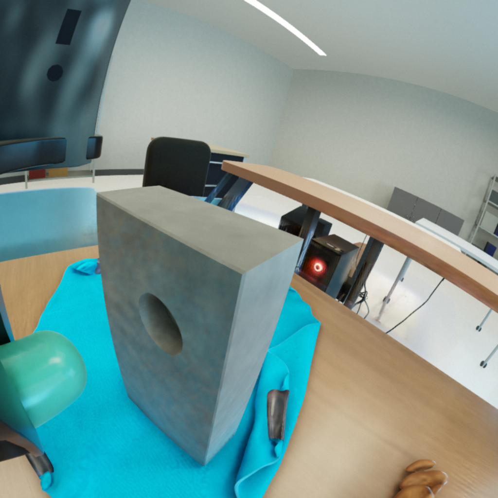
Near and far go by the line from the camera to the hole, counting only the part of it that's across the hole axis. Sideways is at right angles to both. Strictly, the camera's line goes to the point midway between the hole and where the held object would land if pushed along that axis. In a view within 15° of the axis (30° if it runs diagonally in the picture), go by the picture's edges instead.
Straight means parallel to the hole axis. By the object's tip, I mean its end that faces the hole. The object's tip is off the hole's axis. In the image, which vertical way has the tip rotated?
Down
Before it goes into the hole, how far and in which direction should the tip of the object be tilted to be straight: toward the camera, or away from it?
4.5° away from the camera
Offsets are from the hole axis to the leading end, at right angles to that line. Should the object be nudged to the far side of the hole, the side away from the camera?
No
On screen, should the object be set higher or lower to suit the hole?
lower
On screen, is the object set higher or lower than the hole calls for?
higher
